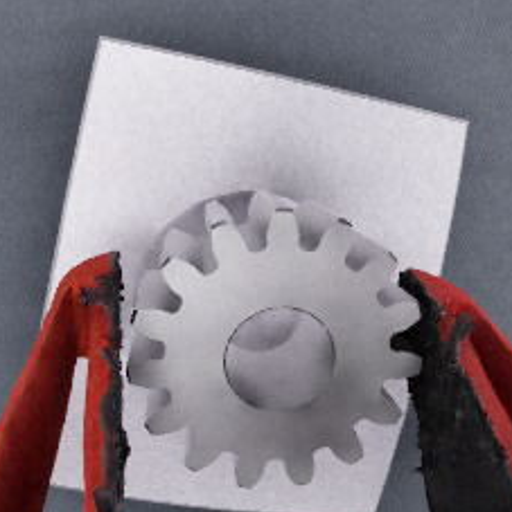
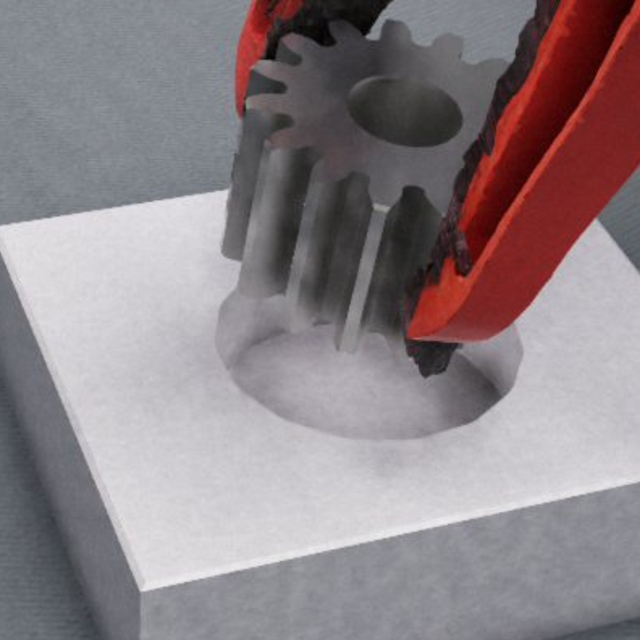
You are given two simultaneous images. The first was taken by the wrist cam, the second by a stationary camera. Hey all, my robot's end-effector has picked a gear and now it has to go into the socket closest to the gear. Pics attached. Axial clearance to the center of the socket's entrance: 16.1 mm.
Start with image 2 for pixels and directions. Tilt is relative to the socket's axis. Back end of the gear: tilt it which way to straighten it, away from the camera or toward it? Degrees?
Away from the camera, 3°
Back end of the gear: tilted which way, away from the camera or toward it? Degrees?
Toward the camera, 3°
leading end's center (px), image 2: [369, 256]
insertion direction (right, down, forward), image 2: [-0.06, 0.76, 0.65]
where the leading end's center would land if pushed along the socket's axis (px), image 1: [241, 293]
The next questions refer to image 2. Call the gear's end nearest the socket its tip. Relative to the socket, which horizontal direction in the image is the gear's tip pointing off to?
Left
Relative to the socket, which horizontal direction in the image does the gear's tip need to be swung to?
Right
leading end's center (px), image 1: [259, 310]
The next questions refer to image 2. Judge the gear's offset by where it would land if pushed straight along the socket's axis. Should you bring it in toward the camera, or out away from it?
Out away from it
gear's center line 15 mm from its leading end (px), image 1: [270, 337]
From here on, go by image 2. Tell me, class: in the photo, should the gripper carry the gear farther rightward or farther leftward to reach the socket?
It should carry it farther rightward.
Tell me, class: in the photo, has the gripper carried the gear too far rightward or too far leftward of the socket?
It has carried it too far leftward.
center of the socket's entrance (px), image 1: [245, 304]
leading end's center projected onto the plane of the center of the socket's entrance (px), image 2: [360, 345]
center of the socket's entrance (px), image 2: [369, 337]
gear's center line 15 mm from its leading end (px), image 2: [389, 173]
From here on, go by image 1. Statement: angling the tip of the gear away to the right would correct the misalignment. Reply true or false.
false
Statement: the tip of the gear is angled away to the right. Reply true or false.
true
